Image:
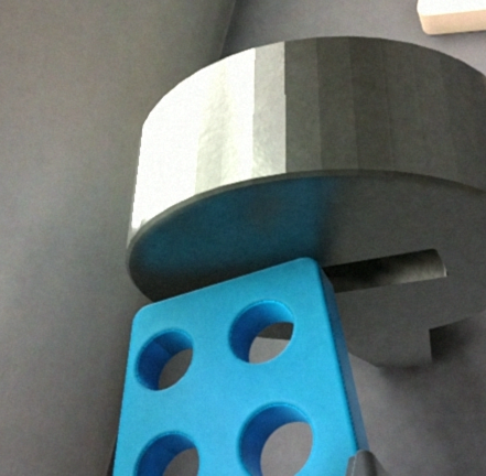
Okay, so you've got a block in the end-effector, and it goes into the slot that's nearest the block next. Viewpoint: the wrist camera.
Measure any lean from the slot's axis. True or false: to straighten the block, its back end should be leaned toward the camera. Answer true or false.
false
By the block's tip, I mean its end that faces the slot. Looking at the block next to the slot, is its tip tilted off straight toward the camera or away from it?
Its tip is tilted off away from the camera.
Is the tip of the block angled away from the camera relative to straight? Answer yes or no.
yes
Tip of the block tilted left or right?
Left
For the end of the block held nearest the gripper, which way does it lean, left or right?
right
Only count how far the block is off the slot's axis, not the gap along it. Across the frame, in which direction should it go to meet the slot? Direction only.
right
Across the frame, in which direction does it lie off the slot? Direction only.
left
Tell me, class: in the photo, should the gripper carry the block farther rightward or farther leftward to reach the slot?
It should carry it farther rightward.
